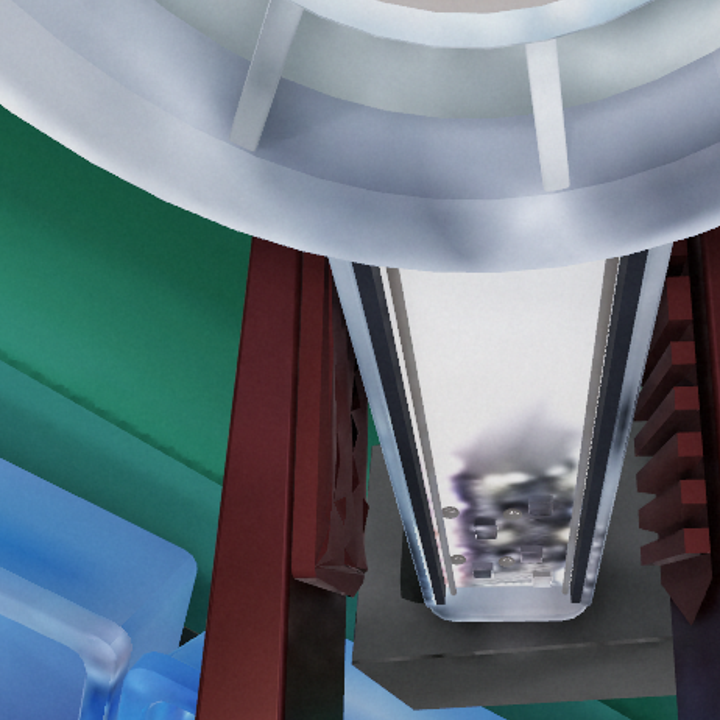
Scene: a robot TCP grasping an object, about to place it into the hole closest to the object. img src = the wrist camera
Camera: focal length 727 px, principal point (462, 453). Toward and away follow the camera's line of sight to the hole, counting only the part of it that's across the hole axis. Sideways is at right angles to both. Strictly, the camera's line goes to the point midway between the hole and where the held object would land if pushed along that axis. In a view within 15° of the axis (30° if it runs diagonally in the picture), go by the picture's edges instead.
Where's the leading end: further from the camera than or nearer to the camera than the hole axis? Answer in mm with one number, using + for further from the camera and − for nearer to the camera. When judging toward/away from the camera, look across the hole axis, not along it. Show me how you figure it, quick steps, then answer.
Leading end at (506, 540), hole at (472, 523)
Gap along the axis ≈ 7.2 mm
Pushed straight in, it lands at (514, 556)
Its miss has a component of 49.1 px nearer to the camera
Scale that way ≈ 4.33 px/mm
Offset = 49.1 / 4.33 = 11.3 mm
Answer: -11.3
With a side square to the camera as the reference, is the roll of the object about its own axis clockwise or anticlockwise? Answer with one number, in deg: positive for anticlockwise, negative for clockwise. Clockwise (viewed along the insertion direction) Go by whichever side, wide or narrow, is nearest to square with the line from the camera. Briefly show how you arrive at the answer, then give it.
Across its leading end, its midline runs from (428, 542) to (585, 539)
Square to the camera, that would run from (428, 542) to (585, 539)
So it's rolled about 0°
Answer: 0
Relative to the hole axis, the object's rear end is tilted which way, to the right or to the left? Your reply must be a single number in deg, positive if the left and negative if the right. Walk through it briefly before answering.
Leading end at (506, 540)
50 mm back along its center line: (502, 373)
If it were straight, that would be at (424, 383)
The difference has a component of 71.9 px to the right
At about 7.42 px/mm, that's 71.9 / 7.42 = 9.7 mm
Its rear end leans asin(9.7 / 50) = 11° that way, so its leading end points to the left
Answer: -11
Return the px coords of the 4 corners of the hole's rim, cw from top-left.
(406, 466), (541, 447), (549, 592), (398, 606)
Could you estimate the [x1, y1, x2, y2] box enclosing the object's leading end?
[424, 467, 592, 623]
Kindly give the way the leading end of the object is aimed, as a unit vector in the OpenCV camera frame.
[0.06, 0.55, 0.83]
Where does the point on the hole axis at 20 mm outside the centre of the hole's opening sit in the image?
(444, 476)
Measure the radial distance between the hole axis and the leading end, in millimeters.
12.1 mm
